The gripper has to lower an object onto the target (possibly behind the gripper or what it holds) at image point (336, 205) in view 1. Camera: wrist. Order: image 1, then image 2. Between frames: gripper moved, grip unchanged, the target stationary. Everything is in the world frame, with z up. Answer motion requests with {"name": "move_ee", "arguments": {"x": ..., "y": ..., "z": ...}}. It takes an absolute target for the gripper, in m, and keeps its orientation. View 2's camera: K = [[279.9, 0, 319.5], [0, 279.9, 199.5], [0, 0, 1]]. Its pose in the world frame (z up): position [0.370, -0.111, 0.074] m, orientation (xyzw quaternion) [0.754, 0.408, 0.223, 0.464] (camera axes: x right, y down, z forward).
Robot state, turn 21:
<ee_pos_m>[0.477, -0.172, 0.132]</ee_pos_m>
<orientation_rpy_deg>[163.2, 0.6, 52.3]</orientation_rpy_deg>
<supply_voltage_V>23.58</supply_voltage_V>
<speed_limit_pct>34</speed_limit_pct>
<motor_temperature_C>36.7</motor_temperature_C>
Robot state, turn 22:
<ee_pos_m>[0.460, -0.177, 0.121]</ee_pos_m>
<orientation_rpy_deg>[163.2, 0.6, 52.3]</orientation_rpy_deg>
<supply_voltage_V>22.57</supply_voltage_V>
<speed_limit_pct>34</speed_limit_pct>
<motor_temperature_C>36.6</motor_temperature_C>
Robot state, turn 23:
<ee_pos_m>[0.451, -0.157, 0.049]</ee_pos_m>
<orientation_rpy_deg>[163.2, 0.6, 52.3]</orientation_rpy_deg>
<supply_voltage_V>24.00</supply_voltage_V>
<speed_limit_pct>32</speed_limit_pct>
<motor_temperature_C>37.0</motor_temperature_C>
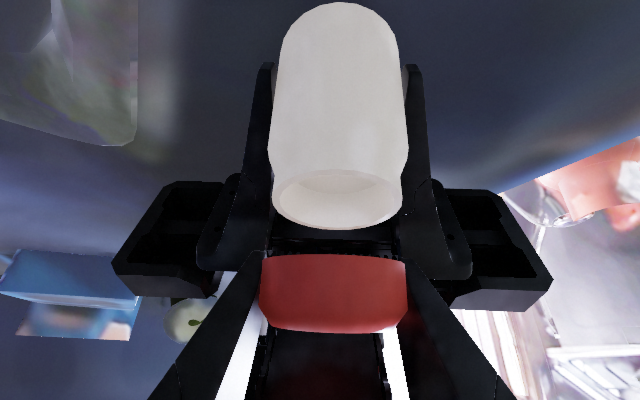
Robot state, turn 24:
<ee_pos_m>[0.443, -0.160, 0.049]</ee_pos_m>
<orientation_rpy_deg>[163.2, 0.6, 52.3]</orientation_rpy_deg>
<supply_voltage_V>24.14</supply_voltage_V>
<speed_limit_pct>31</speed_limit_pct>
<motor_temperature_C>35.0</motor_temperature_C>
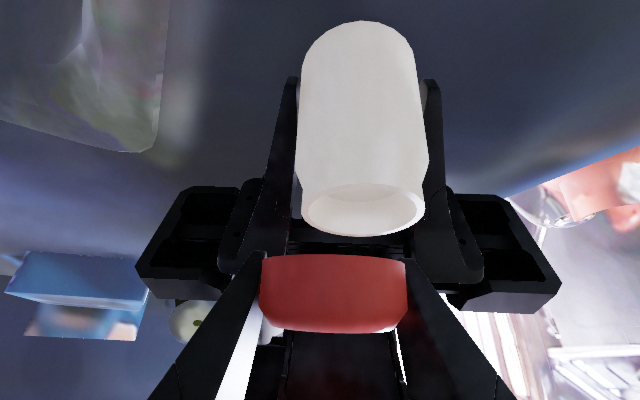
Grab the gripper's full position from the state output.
[0.443, -0.160, 0.049]
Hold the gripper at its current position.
{"name": "move_ee", "arguments": {"x": 0.443, "y": -0.160, "z": 0.049}}
